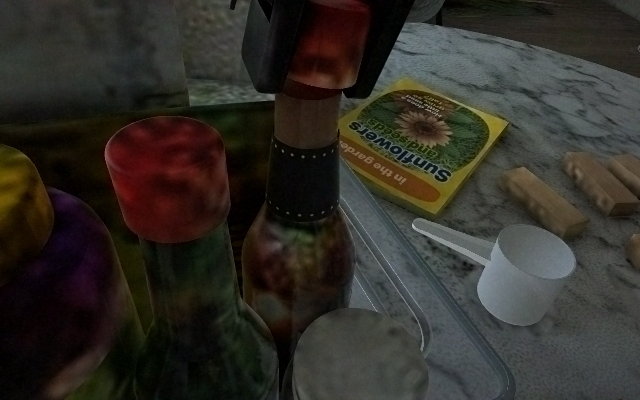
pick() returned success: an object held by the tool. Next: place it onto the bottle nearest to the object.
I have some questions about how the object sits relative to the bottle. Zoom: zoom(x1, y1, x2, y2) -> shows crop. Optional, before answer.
zoom(240, 0, 410, 170)
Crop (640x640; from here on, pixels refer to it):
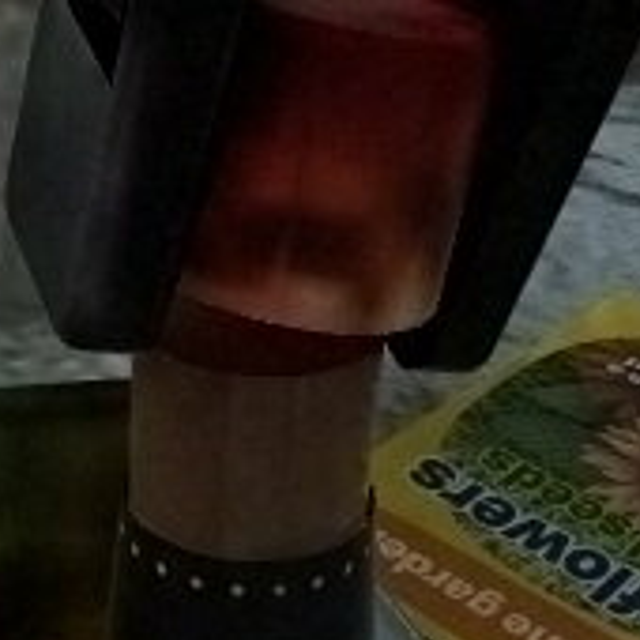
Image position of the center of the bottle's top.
(258,314)
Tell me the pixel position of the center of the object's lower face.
(281,266)
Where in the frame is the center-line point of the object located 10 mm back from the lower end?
(309,140)
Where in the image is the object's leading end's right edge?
(437,301)
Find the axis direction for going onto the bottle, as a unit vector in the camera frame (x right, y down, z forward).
[-0.07, 0.76, 0.65]
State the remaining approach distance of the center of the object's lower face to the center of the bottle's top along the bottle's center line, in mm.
5.6 mm
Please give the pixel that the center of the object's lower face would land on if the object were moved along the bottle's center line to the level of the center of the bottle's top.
(276,331)
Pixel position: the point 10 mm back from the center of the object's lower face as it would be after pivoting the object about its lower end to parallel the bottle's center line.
(288,141)
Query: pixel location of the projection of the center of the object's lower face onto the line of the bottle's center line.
(262,250)
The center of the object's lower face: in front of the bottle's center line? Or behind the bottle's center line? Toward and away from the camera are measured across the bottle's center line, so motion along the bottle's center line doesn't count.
in front
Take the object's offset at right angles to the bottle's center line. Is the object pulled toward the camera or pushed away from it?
pulled
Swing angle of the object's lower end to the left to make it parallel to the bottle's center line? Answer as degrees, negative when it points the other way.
-9
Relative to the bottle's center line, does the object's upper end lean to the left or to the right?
right
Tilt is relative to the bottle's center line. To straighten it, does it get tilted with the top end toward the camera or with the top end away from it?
Top toward
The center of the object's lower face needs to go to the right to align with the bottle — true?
no
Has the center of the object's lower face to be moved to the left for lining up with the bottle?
yes
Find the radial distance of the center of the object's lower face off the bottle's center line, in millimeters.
3.2 mm
